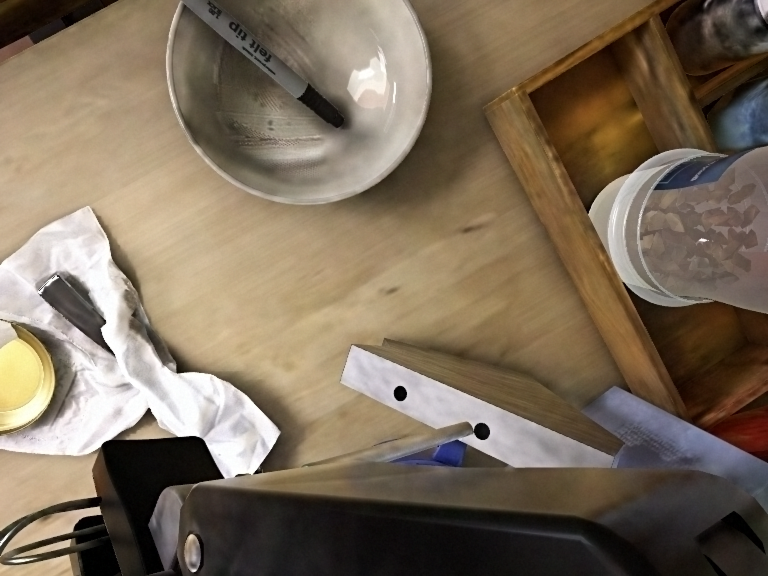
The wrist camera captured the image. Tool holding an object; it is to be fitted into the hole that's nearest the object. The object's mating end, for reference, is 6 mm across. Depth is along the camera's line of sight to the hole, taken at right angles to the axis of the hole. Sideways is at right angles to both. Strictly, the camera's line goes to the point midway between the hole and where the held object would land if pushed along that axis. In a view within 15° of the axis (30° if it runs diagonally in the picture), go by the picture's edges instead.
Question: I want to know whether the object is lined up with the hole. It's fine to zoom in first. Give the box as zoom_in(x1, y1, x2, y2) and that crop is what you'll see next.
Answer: zoom_in(430, 370, 540, 480)
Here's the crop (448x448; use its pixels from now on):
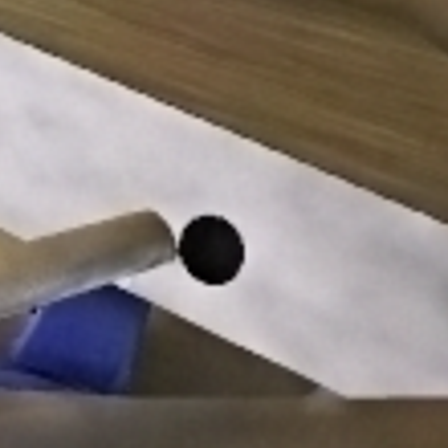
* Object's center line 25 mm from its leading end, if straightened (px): (77, 260)

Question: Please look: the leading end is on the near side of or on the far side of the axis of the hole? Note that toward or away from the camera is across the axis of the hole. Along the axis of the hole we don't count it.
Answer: Near side

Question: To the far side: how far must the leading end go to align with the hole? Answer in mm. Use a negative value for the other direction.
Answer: +7.3
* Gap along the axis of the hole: 29.3 mm
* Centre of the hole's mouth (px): (211, 249)
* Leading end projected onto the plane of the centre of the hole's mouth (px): (257, 206)
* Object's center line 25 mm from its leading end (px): (53, 267)
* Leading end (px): (169, 232)
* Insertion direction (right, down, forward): [0.50, 0.13, 0.85]
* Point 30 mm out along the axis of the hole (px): (116, 281)

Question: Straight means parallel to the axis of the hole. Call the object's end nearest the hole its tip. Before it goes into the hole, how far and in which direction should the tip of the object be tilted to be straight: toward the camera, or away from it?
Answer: 6° away from the camera

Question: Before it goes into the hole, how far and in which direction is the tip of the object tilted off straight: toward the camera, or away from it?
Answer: 6° toward the camera
